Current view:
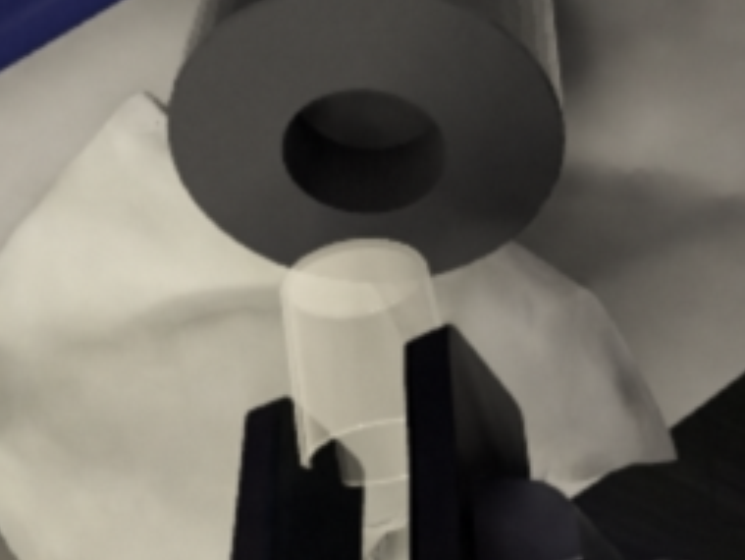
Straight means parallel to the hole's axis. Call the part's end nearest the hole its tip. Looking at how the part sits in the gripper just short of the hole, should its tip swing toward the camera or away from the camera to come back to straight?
Its tip should swing 9.7° away from the camera.
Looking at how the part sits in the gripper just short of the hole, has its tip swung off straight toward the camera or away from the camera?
Its tip has swung 9.7° toward the camera.
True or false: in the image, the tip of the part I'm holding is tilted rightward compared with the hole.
False
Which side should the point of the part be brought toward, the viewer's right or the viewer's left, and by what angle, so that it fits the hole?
The viewer's right, 12.7°
